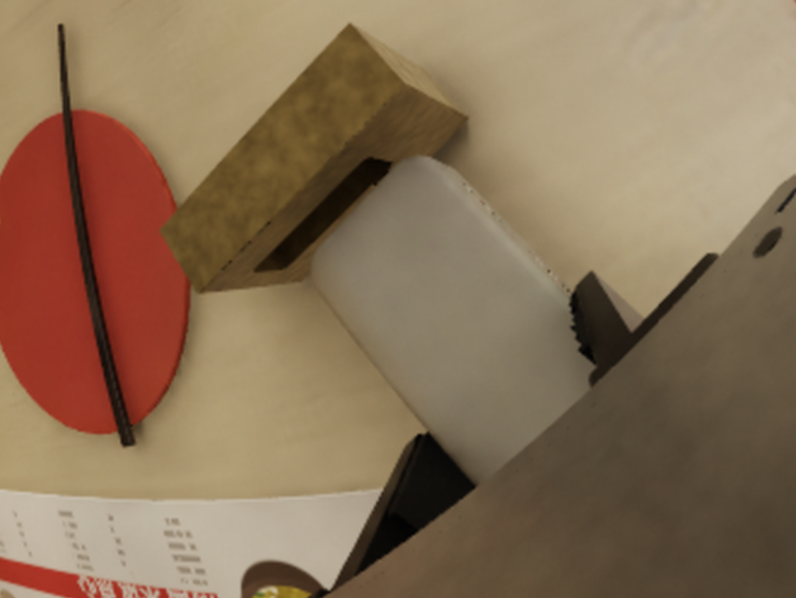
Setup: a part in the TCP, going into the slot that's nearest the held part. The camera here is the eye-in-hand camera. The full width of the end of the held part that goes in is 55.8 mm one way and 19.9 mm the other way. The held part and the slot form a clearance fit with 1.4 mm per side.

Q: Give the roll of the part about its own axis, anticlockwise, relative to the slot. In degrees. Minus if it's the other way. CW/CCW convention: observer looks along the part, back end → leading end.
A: -2
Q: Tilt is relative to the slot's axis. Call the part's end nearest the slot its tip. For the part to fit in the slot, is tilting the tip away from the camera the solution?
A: No
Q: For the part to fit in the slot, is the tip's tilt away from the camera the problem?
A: Yes
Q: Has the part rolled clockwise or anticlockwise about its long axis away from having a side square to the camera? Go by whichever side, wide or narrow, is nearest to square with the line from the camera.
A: Anticlockwise
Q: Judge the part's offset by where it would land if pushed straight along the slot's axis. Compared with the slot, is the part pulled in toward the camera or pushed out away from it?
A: Pulled in
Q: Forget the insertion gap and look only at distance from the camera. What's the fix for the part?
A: Move it away from the camera.
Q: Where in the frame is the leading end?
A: (368,209)
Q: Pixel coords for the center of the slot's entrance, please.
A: (322,218)
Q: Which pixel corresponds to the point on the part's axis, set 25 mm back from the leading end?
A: (417,266)
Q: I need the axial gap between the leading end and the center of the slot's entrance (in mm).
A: 12
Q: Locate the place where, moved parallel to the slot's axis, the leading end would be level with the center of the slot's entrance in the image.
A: (347,182)
